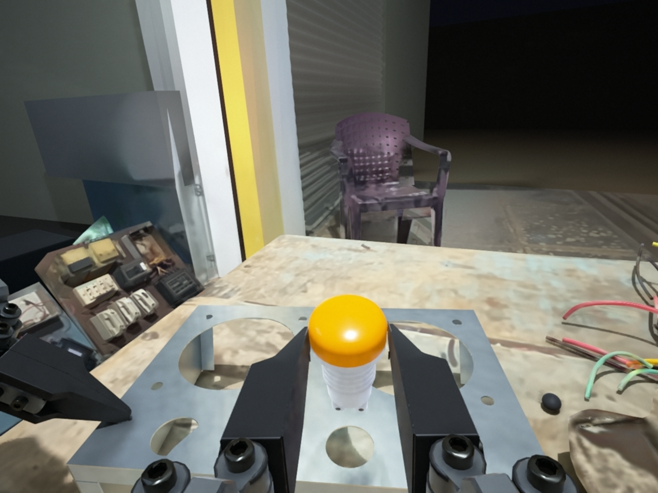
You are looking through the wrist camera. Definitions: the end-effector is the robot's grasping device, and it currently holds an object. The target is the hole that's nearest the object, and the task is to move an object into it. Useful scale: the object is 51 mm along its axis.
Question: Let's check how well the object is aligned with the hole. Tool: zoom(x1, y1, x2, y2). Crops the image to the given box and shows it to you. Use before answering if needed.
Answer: zoom(230, 213, 510, 493)
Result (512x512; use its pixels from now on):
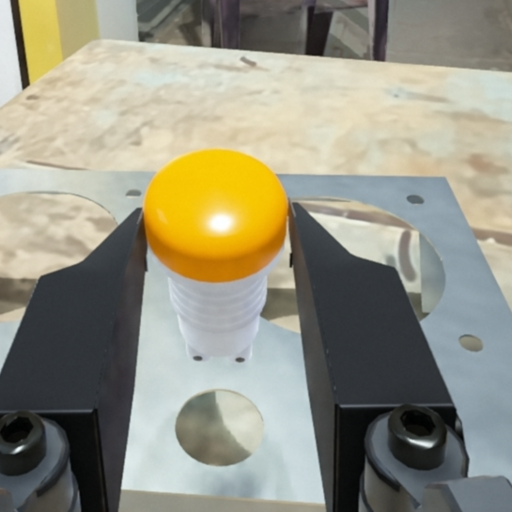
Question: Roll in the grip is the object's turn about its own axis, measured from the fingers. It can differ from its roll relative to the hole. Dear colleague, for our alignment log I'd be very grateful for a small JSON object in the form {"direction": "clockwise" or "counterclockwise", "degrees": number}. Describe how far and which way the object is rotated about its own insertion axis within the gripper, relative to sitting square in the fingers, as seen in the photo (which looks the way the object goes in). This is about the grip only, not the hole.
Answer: {"direction": "clockwise", "degrees": 3}
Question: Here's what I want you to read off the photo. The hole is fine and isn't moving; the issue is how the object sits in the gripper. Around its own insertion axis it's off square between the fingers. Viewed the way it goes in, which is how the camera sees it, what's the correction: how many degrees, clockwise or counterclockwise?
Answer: 3 degrees counterclockwise
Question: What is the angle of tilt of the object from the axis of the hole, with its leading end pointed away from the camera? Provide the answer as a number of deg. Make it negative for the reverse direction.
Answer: +14
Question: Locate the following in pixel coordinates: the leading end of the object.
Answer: (219, 342)
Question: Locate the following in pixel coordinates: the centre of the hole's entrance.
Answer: (219, 425)
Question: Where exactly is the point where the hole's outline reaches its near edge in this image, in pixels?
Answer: (220, 466)
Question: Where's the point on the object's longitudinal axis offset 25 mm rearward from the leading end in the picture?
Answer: (217, 273)
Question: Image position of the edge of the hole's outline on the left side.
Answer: (174, 425)
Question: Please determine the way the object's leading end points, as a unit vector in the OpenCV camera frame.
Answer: [0.05, 0.81, 0.58]
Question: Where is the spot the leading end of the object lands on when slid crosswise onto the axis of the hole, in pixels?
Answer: (216, 342)
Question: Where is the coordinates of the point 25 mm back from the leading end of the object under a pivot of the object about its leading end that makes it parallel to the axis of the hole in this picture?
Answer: (217, 251)
